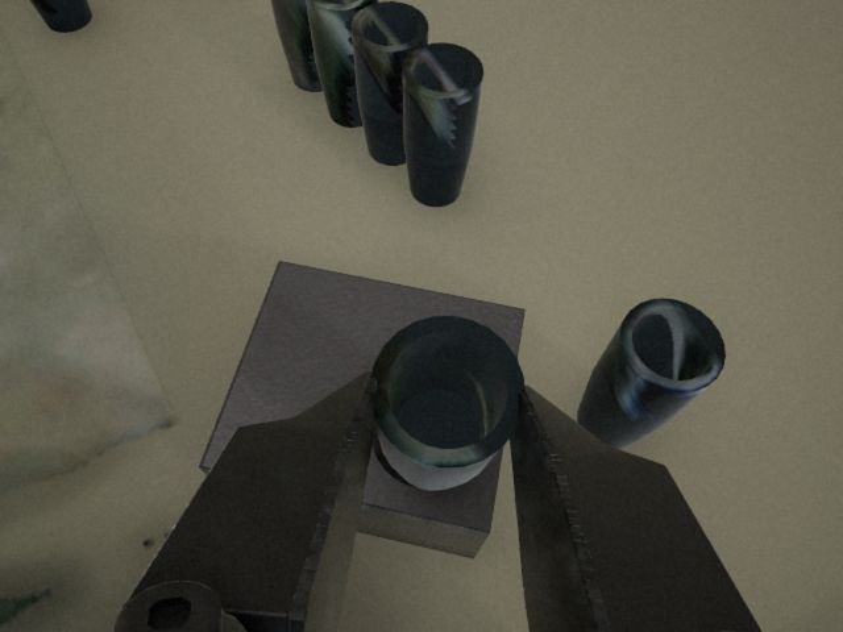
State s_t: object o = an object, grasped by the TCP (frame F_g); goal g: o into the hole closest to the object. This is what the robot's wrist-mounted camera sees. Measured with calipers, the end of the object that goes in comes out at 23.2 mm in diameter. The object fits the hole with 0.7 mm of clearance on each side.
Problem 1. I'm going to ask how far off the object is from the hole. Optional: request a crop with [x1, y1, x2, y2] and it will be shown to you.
[220, 190, 600, 570]
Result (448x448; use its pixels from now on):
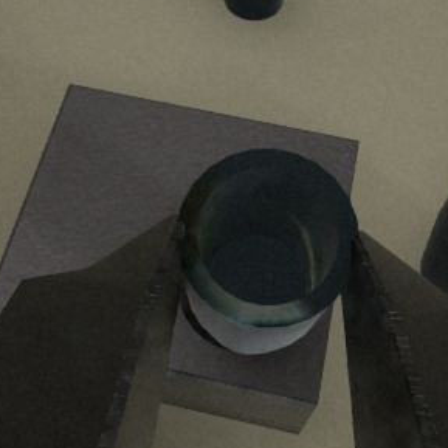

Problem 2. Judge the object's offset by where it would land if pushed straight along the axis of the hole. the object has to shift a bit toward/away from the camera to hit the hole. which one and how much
away, 3 mm

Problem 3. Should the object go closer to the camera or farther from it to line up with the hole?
Farther

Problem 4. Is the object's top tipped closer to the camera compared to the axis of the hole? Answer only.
Yes

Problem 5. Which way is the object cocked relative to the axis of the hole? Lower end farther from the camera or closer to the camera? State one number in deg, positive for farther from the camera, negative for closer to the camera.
+7
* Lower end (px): [250, 304]
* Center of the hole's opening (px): [241, 288]
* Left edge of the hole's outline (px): [178, 280]
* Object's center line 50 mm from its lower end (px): [266, 238]
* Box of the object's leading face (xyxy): [201, 256, 299, 355]
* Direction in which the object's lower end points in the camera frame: [-0.03, 0.37, 0.93]
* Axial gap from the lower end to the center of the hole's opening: 1 mm
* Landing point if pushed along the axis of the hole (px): [250, 306]
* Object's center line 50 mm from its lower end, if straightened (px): [264, 193]
